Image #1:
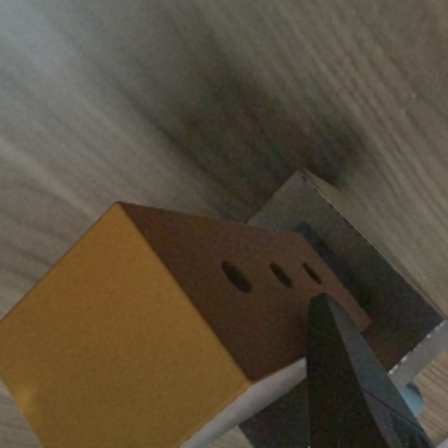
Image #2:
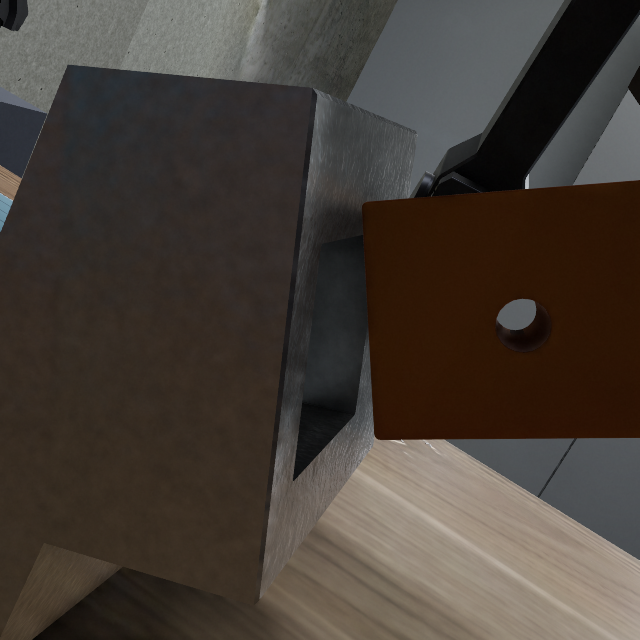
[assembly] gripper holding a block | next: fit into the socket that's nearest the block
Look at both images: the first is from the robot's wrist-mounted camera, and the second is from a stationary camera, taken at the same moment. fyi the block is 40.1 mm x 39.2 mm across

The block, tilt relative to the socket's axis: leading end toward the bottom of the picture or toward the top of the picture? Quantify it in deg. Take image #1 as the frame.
Up, 10 deg
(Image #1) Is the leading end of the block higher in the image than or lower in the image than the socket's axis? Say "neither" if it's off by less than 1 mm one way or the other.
Lower
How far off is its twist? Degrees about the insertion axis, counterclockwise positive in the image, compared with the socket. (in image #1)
-5
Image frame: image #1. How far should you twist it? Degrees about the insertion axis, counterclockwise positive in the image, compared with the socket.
+5
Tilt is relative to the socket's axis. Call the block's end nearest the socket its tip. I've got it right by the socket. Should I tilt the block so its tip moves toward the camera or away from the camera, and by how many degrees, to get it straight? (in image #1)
Tip toward the camera, 8°
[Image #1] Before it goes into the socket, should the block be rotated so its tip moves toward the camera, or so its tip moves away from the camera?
It should be rotated so its tip moves toward the camera.
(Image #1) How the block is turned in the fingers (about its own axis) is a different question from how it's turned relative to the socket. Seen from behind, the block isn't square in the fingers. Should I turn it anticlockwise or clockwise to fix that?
clockwise
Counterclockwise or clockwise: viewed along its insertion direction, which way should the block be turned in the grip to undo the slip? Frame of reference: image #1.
It should be turned clockwise in the grip.
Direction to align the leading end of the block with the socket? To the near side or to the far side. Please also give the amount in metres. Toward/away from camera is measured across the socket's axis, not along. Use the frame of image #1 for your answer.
Far side, 0.0038 m
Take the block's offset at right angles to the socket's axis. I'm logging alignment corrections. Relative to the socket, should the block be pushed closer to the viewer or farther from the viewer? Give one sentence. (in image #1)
It should be pushed farther from the viewer.
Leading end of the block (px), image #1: (293, 313)
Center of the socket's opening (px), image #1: (297, 296)
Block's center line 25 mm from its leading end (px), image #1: (267, 320)
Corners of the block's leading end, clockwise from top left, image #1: (220, 305), (300, 232), (373, 321), (286, 393)
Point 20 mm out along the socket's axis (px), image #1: (274, 286)
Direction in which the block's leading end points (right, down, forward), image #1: [0.32, 0.01, 0.95]
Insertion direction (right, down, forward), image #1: [0.39, 0.22, 0.90]
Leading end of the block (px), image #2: (384, 314)
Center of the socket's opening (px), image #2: (341, 343)
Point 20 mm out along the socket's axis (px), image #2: (446, 363)
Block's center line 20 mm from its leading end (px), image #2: (492, 309)
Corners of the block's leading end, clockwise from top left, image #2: (360, 201), (391, 215), (401, 398), (373, 441)
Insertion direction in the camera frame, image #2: [-0.95, -0.17, 0.27]
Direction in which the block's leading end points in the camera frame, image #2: [-0.97, 0.04, 0.22]
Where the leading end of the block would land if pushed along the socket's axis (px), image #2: (350, 308)
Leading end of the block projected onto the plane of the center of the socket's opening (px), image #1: (300, 315)
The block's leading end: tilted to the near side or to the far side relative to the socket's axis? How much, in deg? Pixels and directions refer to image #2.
Near side, 3 deg
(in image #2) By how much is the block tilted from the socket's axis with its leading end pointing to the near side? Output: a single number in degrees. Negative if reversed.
3
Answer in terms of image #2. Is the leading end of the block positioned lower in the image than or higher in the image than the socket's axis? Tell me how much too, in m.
Higher, 0.0069 m
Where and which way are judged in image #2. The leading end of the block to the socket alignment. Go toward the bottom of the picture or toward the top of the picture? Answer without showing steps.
Down
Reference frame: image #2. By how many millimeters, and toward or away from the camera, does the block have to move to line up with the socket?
2.5 mm toward the camera.
